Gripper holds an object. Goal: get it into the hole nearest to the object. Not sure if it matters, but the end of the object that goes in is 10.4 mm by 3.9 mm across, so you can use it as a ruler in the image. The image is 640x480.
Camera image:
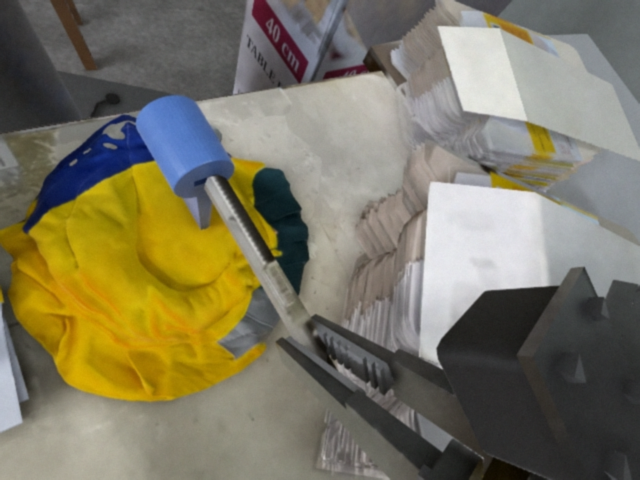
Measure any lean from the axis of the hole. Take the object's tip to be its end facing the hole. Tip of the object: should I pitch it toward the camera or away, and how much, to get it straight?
Toward, 3.0°
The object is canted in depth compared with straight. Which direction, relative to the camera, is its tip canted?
Away from the camera
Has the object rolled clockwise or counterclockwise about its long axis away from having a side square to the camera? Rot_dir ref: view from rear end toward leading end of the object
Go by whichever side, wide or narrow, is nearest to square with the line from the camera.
Clockwise
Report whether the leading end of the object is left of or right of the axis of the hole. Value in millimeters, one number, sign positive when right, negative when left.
+3
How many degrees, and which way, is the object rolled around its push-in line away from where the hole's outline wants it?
8.3° clockwise.
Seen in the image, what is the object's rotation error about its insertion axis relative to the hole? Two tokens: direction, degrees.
clockwise 8.3
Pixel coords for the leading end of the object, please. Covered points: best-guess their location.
x=212, y=178
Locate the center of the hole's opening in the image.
x=205, y=180
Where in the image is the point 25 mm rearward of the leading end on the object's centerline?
x=239, y=222
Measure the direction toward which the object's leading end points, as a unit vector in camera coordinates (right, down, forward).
[-0.53, -0.83, 0.14]
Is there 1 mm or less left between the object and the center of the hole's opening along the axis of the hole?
Yes
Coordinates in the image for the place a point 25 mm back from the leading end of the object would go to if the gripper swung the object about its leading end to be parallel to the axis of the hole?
x=239, y=223
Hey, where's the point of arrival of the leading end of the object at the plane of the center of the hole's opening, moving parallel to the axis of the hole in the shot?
x=211, y=177
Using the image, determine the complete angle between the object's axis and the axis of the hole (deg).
3.0
